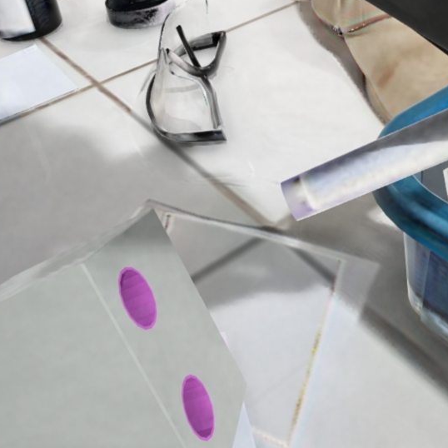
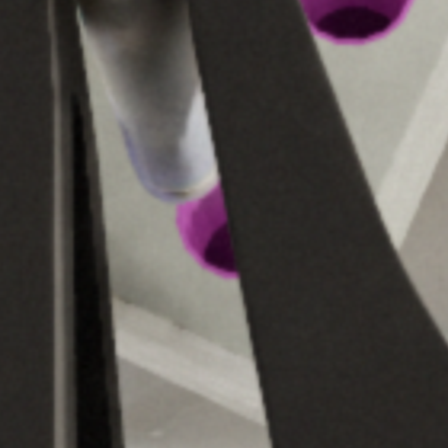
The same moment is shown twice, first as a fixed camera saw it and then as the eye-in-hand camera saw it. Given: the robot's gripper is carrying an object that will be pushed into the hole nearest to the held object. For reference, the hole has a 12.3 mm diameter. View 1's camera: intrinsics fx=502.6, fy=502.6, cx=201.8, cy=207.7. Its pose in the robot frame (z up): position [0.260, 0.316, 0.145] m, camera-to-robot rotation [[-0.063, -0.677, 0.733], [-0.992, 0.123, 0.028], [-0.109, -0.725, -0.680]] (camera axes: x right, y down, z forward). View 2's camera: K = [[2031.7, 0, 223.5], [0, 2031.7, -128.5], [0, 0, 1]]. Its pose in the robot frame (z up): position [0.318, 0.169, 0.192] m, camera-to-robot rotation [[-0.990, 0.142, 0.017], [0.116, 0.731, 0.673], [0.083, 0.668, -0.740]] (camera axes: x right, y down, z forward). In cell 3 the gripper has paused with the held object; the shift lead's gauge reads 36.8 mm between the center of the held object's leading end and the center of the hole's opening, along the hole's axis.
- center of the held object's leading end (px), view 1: (289,201)
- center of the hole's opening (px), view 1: (138,297)
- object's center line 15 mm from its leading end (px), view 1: (367,168)
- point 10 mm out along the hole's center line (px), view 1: (179,280)
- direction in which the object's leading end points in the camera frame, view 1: [-0.87, 0.39, 0.31]
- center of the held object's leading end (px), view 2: (178,159)
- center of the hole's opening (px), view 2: (242,213)
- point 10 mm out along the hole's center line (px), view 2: (236,188)
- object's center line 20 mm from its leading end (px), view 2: (159,85)
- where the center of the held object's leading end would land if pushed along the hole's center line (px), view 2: (212,255)
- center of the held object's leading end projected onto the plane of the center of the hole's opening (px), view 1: (127,274)

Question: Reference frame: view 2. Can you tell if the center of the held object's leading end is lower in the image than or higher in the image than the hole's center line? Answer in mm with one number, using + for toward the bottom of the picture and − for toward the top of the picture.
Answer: 4.3

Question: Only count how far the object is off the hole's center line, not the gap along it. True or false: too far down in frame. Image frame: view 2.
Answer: True
